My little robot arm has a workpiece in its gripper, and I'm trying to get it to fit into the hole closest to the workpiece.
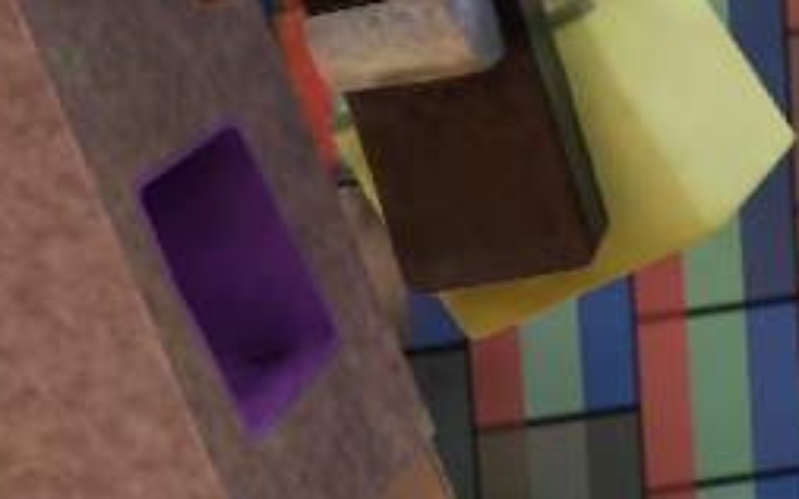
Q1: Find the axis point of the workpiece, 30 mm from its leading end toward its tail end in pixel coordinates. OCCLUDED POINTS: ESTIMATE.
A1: (662, 84)
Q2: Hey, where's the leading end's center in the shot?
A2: (433, 191)
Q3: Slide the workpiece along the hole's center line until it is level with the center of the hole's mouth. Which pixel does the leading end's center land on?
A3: (235, 251)
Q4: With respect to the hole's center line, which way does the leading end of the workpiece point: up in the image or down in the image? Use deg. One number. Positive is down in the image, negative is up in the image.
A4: 7
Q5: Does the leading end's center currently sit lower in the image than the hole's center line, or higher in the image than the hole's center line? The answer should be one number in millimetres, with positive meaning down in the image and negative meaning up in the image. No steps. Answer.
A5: -1.8
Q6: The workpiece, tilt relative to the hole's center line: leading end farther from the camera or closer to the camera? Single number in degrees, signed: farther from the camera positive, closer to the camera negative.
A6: 3
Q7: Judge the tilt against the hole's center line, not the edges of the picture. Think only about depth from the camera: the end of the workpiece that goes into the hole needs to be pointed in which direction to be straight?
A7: Toward the camera
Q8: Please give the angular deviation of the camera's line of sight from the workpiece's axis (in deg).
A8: 64 degrees
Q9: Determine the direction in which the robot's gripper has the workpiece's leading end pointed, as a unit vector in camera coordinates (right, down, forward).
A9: [-0.79, 0.39, 0.48]
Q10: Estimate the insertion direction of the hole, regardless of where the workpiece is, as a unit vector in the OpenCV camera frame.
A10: [-0.86, 0.28, 0.44]
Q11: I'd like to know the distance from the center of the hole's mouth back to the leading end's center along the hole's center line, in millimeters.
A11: 25.3 mm
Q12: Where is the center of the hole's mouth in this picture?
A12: (240, 267)
